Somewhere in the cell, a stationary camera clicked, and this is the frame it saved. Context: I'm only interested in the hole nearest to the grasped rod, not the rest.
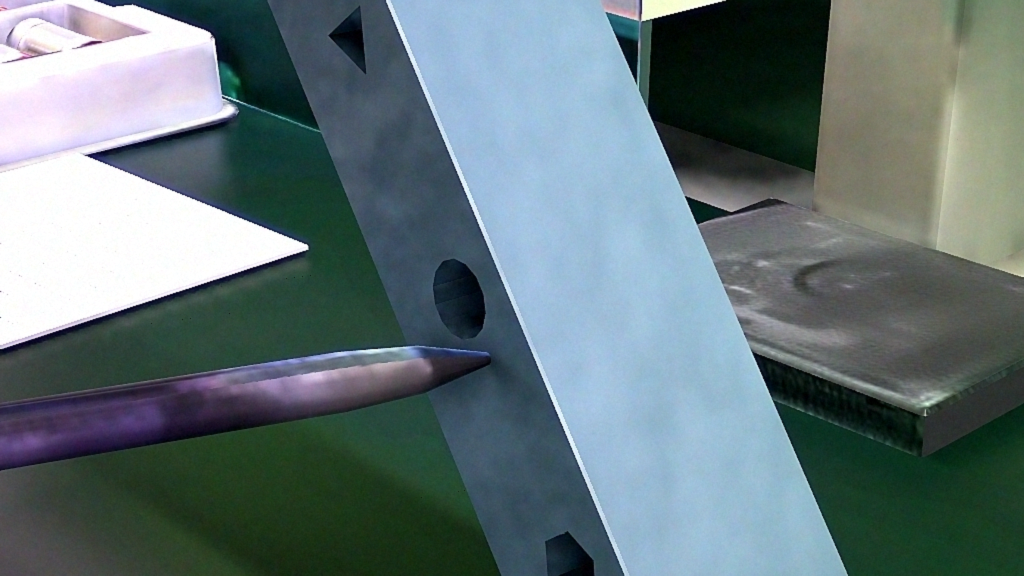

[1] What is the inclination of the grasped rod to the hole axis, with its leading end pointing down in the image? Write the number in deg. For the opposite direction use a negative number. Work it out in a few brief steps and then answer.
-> Leading end at [487, 358]
50 mm back along its center line: [176, 408]
If it were straight, that would be at [194, 452]
The difference has a component of 47.3 px up in the image
At about 7.53 px/mm, that's 47.3 / 7.53 = 6.3 mm
Its tail end leans asin(6.3 / 50) = 7° that way, so its leading end points down in the image
Answer: 7

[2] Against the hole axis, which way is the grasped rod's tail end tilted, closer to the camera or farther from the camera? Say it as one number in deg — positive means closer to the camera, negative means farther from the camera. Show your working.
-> If it were straight, the grasped rod would be seen about 54° from end-on
It's seen about 57° from end-on
Its tail end leans 57 - 54 = 3° farther from the camera, so its leading end points closer to the camera
Answer: -3

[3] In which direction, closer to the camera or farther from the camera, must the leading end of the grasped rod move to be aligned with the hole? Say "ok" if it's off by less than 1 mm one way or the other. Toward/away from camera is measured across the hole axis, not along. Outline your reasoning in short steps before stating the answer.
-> Leading end at [487, 358], hole at [458, 299]
Gap along the axis ≈ 0.5 mm
Pushed straight in, it lands at [489, 358]
Its miss has a component of 12.4 px closer to the camera
Scale that way ≈ 3.95 px/mm
Offset = 12.4 / 3.95 = 3.1 mm
Answer: farther

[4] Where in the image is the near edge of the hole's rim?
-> [482, 291]

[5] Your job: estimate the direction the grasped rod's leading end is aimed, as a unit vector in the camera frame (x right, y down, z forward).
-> [0.82, -0.11, 0.56]

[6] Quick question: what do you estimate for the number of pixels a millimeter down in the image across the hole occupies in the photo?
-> 6.8
